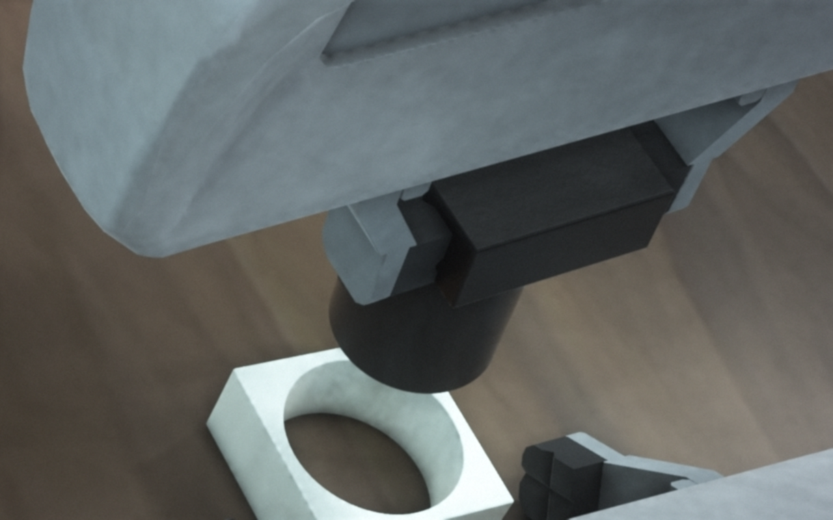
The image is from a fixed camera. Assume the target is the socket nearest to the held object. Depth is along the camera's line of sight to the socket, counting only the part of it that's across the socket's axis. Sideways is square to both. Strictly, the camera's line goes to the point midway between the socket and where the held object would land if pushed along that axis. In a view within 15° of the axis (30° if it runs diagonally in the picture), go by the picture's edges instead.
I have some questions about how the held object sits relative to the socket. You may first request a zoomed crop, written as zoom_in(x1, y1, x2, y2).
zoom_in(170, 40, 650, 520)
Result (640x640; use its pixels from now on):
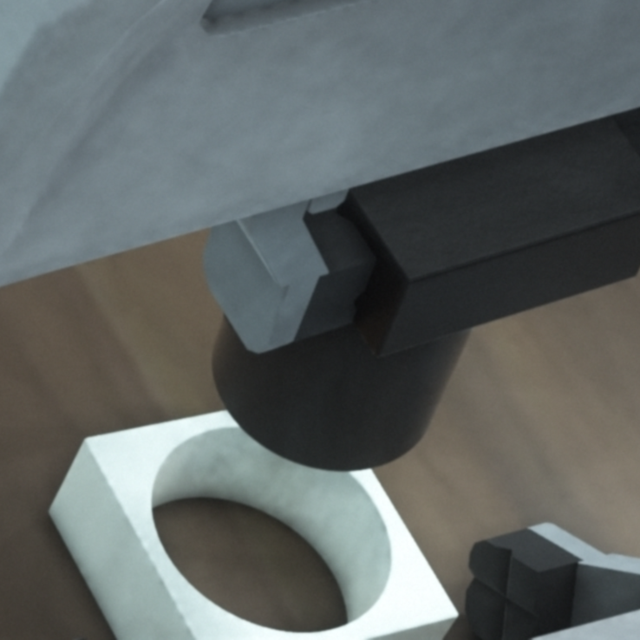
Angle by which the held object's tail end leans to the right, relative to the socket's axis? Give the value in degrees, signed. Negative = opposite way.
-5
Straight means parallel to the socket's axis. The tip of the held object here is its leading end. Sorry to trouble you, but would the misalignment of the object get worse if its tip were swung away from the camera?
Yes
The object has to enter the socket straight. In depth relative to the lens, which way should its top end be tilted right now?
Away from the lens
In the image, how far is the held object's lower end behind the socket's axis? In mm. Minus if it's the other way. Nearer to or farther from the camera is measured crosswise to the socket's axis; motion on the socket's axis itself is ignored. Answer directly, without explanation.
3.9
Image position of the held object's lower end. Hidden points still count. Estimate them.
[323, 378]
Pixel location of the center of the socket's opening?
[272, 527]
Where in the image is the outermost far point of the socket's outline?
[317, 448]
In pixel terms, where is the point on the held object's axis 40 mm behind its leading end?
[389, 214]
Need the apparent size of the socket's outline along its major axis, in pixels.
255 px
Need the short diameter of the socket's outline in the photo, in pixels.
184 px
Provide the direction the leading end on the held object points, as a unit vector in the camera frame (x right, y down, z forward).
[-0.24, 0.62, 0.75]
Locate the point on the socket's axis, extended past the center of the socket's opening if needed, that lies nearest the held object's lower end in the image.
[341, 408]
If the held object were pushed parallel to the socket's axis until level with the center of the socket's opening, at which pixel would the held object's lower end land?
[255, 497]
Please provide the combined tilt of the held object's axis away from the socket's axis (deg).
8°
